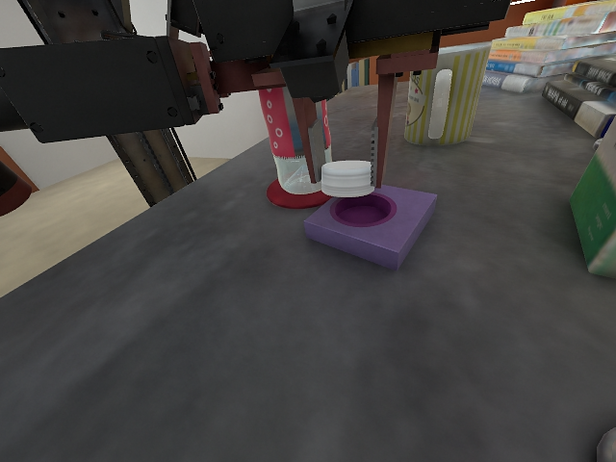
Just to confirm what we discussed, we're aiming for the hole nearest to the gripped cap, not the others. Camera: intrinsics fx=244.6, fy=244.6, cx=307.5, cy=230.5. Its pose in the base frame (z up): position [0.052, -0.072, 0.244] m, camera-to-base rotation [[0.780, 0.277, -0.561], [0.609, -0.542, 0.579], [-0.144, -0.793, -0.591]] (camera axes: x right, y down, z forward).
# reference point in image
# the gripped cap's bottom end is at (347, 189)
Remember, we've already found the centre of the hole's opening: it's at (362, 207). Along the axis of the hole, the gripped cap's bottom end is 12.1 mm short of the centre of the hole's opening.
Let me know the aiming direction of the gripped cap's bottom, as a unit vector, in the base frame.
[0.06, -0.21, -0.98]

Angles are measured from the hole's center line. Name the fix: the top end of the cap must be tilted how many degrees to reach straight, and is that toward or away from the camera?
12.5 degrees toward the camera

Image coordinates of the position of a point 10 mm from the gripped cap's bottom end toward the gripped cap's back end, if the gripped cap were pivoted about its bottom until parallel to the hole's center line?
(347, 177)

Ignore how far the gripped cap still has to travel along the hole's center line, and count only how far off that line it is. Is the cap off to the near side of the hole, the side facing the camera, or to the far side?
far

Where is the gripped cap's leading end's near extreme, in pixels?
(347, 197)

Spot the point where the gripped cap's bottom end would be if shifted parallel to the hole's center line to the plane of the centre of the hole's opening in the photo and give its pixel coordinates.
(348, 203)

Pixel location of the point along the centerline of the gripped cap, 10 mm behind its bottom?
(347, 176)

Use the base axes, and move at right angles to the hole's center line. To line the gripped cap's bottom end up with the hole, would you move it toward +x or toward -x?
+x

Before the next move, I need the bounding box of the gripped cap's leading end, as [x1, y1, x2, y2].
[321, 183, 374, 197]

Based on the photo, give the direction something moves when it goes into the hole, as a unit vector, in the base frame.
[0.00, 0.00, -1.00]
